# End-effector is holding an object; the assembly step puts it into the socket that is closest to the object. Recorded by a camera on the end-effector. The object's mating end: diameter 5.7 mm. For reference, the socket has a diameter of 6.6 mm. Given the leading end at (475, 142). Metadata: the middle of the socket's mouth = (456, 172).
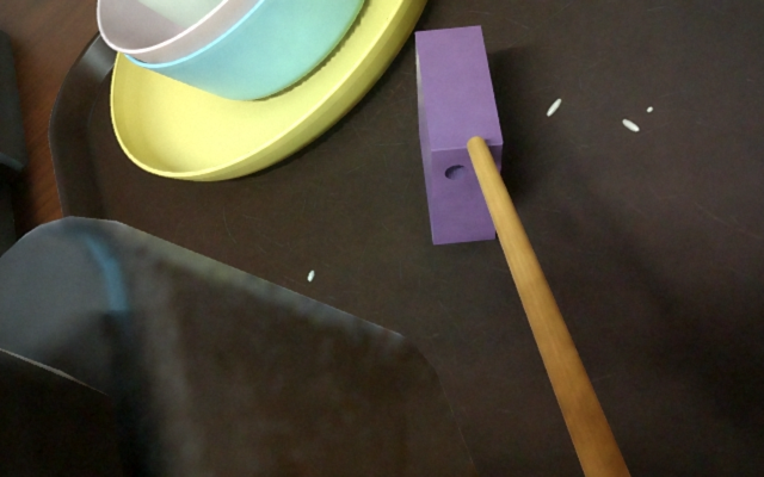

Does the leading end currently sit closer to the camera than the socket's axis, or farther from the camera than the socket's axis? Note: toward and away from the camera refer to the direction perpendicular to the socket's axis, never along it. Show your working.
Leading end at (475, 142), socket at (456, 172)
Gap along the axis ≈ 1.2 mm
Pushed straight in, it lands at (474, 138)
Its miss has a component of 30.0 px closer to the camera
Scale that way ≈ 2.28 px/mm
Offset = 30.0 / 2.28 = 13.2 mm
Answer: Closer
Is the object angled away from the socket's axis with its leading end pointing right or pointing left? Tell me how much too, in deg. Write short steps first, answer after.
Leading end at (475, 142)
50 mm back along its center line: (525, 268)
If it were straight, that would be at (503, 307)
The difference has a component of 26.4 px right
At about 4.42 px/mm, that's 26.4 / 4.42 = 6.0 mm
Its tail end leans asin(6.0 / 50) = 7° that way, so its leading end points left
Answer: 7° left
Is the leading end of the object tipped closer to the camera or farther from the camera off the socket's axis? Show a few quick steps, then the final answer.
If it were straight, the object would be seen about 51° from end-on
It's seen about 37° from end-on
Its tail end leans 51 - 37 = 14° closer to the camera, so its leading end points farther from the camera
Answer: Farther
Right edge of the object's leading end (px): (484, 140)
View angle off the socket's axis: 53°
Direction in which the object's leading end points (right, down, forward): [-0.14, -0.64, 0.76]
